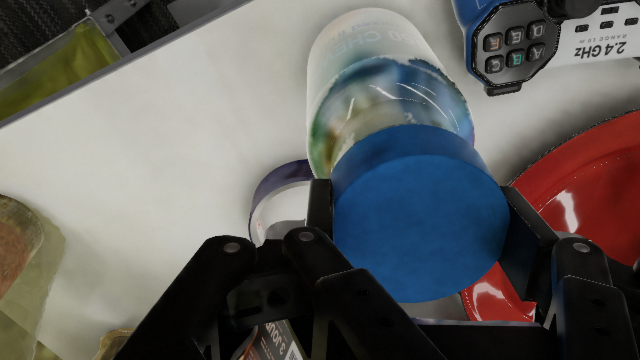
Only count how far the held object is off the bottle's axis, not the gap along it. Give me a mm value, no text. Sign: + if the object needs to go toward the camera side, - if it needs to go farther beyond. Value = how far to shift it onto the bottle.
1.4
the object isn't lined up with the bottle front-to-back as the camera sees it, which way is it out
back, away from the camera
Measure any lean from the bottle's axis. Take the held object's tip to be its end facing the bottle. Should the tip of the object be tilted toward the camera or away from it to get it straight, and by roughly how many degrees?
Toward the camera, 3°
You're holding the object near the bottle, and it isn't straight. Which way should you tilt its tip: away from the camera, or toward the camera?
toward
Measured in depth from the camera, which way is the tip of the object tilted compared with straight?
Away from the camera
